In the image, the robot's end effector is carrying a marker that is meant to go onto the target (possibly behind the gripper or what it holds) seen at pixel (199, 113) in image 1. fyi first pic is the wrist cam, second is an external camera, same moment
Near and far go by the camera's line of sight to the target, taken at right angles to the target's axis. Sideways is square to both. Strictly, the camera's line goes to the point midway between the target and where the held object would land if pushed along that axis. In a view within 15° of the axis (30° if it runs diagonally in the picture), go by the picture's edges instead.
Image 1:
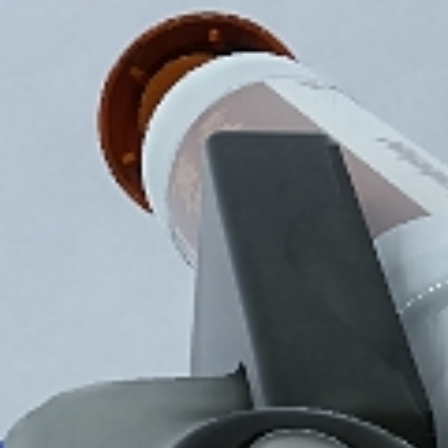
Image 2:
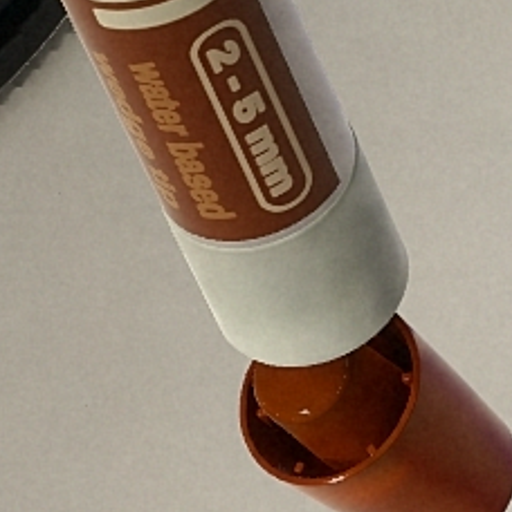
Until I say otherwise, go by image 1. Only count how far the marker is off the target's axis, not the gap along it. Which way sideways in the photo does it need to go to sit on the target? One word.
left
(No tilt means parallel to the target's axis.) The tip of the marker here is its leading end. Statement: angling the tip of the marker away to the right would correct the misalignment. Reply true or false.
true
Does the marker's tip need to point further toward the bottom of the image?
Yes
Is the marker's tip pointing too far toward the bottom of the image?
No
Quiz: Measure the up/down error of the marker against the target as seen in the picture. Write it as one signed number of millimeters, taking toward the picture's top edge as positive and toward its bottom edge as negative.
-4.3 mm
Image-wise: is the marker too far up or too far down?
Too far down
